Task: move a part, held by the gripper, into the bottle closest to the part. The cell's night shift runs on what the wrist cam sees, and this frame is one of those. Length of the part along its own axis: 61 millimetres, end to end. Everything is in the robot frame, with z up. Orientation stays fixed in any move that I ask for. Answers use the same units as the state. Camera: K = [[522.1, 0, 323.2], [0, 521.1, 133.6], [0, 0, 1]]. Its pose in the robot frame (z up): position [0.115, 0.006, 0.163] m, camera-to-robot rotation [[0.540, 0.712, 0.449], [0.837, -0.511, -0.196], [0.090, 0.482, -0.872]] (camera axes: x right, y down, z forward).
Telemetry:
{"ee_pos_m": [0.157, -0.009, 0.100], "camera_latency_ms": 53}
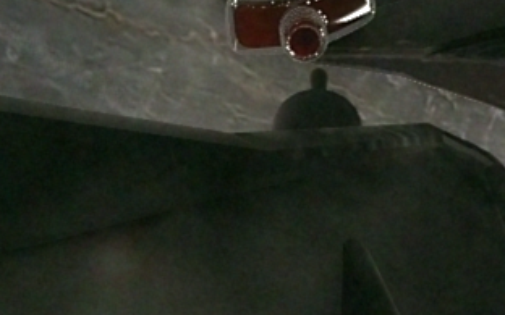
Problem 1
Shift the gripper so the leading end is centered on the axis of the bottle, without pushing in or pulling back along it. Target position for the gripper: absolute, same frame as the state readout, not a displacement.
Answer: [0.156, -0.010, 0.100]

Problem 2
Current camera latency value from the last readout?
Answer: 53 ms
